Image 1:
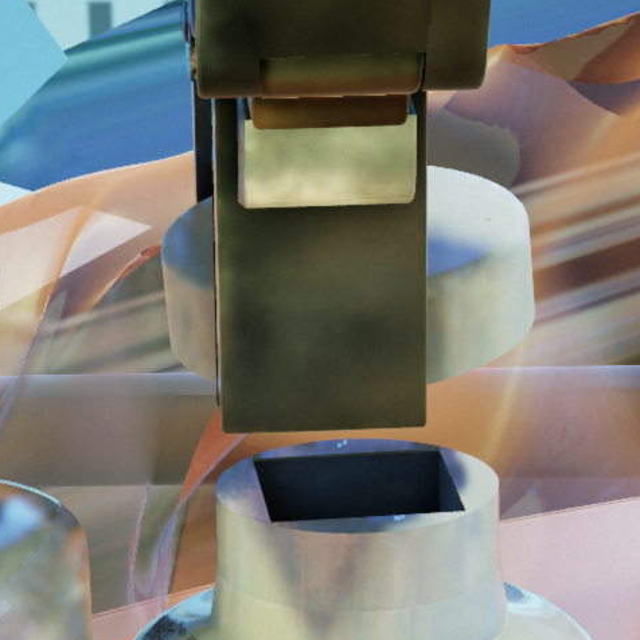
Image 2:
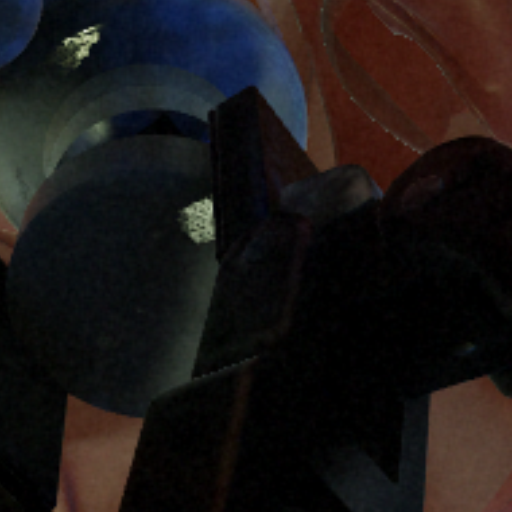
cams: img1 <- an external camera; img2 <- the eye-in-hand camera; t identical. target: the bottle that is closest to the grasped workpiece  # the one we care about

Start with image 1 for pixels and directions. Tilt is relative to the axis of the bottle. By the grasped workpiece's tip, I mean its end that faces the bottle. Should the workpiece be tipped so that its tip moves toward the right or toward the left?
Its tip should move toward the left.

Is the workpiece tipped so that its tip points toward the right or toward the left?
Its tip points toward the right.

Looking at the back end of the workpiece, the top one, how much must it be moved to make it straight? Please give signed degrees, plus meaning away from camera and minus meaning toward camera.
+5°
